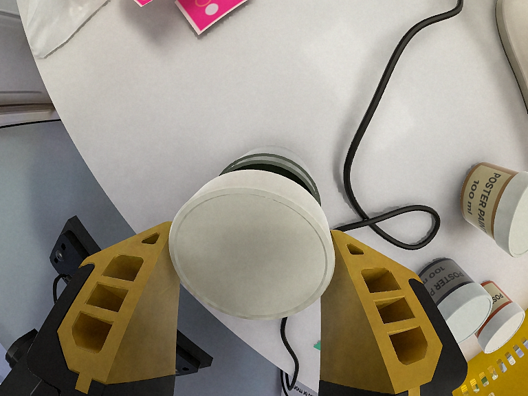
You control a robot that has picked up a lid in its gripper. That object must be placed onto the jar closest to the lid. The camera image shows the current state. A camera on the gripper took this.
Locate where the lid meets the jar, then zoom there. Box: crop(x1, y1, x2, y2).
crop(170, 70, 400, 300)
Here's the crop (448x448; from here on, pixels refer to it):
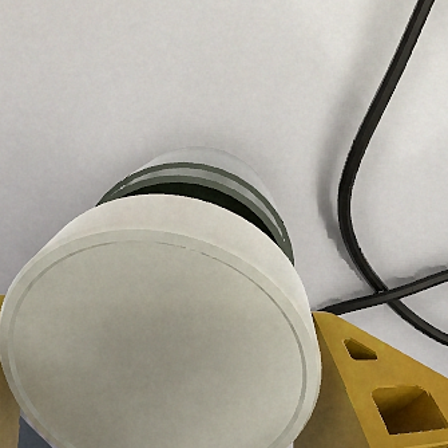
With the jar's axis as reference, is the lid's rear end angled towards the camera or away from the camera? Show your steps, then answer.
If it were straight, the lid would be seen about 29° from end-on
It's seen about 34° from end-on
Its rear end leans 34 - 29 = 5° away from the camera, so its leading end points towards the camera
=> away
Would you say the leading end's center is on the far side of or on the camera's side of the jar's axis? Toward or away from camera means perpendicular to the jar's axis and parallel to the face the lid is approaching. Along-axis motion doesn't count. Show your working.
Leading end at [164, 335], jar at [178, 291]
Gap along the axis ≈ 12.4 mm
Pushed straight on, it lands at [172, 307]
Its miss has a component of 17.3 px away from the camera
Scale that way ≈ 4.33 px/mm
Offset = 17.3 / 4.33 = 4.0 mm
=> far side
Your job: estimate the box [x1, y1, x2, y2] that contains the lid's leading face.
[30, 193, 310, 437]
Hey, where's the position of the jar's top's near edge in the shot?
[211, 179]
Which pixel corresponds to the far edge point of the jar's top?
[150, 383]
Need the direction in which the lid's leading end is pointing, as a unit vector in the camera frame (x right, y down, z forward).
[0.13, -0.38, 0.92]
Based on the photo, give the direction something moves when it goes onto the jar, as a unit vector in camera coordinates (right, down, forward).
[0.10, -0.30, 0.95]
